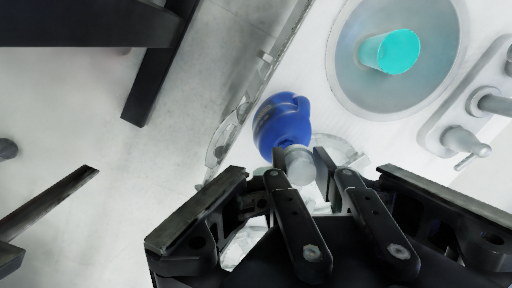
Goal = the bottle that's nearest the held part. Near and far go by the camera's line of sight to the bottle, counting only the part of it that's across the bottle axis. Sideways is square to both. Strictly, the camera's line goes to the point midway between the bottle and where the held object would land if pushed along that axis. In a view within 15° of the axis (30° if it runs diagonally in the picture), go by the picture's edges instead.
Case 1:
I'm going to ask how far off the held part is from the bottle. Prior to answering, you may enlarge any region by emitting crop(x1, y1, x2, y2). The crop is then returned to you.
crop(250, 120, 350, 220)
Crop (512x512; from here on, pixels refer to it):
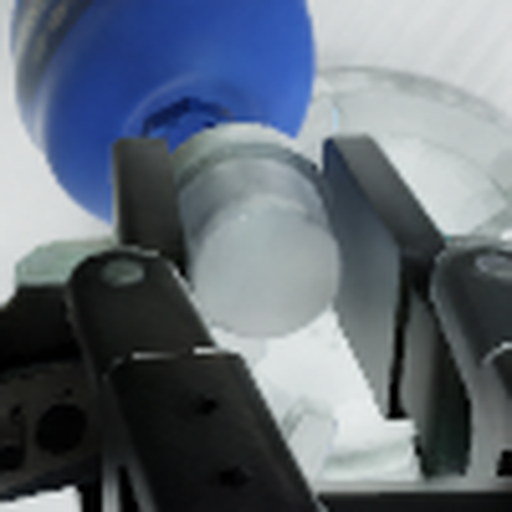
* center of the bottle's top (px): (196, 167)
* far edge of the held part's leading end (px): (265, 277)
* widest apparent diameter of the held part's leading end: 176 px
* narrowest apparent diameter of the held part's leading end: 159 px
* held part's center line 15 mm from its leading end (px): (254, 246)
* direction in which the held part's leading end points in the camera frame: [0.00, -0.31, 0.95]
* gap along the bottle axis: 28 mm
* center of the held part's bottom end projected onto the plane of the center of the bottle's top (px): (205, 130)
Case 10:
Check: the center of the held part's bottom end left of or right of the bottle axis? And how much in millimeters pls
4 mm right
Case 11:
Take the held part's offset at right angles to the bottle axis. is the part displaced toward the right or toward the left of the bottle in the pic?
toward the right
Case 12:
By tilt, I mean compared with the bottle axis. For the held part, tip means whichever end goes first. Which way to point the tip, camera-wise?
Toward the camera.
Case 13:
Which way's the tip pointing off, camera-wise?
Away from the camera.
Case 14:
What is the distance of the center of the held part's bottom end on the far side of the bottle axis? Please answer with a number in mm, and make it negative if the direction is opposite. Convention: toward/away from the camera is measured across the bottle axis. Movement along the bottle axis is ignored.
-6
